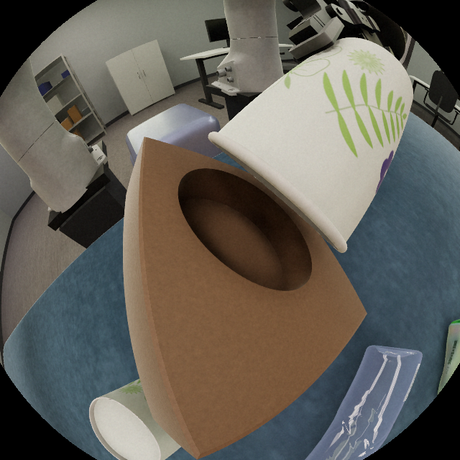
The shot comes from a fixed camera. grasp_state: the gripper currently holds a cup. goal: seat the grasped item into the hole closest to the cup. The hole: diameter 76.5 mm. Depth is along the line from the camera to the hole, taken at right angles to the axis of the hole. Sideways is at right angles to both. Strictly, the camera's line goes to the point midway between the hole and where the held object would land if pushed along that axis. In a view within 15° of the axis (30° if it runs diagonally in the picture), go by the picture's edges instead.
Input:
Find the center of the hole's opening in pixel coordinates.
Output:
(255, 218)
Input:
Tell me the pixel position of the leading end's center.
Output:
(276, 195)
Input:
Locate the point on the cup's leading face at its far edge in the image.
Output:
(276, 196)
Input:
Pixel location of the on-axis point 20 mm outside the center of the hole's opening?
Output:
(283, 186)
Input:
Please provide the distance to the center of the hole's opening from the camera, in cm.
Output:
8.6 cm
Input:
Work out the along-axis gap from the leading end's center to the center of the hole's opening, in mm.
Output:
15.1 mm
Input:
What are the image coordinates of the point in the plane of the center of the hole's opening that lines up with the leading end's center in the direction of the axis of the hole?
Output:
(256, 218)
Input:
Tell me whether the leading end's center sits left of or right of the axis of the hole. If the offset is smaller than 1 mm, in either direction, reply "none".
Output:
none
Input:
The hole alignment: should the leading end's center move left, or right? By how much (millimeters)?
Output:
left, 0.3 mm
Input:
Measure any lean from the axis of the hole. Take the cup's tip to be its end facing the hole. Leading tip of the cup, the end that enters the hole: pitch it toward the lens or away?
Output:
Away
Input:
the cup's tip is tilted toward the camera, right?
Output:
yes
